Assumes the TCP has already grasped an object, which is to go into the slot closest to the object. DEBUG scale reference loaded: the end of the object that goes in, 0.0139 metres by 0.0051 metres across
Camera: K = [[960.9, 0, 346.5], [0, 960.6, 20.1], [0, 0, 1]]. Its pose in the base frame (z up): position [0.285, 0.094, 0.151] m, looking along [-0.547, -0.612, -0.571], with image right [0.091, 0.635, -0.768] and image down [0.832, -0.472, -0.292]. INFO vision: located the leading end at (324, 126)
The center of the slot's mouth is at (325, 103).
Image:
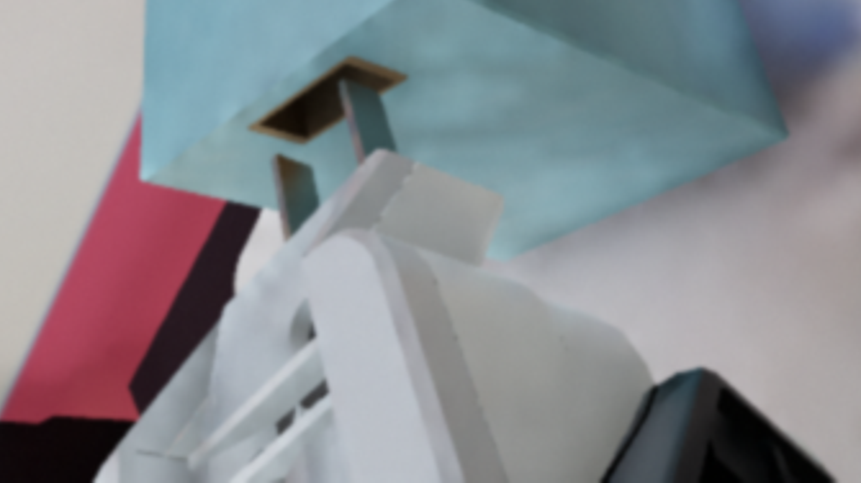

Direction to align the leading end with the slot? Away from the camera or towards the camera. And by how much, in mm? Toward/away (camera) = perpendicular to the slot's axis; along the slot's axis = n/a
2.4 mm away
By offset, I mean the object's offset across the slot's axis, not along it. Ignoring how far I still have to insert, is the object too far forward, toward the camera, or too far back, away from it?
It's too far forward.
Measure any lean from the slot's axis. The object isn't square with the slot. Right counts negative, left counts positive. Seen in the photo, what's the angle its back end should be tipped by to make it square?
6°
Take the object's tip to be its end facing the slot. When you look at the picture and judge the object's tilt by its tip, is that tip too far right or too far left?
The tip is too far left.
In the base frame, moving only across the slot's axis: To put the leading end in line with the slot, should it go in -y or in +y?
-y
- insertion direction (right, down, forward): [-0.09, -0.83, 0.55]
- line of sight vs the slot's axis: 62 degrees
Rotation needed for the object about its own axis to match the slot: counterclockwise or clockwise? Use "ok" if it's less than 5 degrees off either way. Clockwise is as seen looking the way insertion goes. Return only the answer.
ok
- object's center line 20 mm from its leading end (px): (359, 278)
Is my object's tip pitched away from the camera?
Yes.
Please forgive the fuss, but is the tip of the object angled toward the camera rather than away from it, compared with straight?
No
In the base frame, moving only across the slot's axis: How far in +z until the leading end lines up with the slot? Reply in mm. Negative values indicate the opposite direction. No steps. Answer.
-1.8
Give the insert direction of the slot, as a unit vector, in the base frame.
[-1.00, 0.00, 0.00]
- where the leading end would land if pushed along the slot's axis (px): (321, 93)
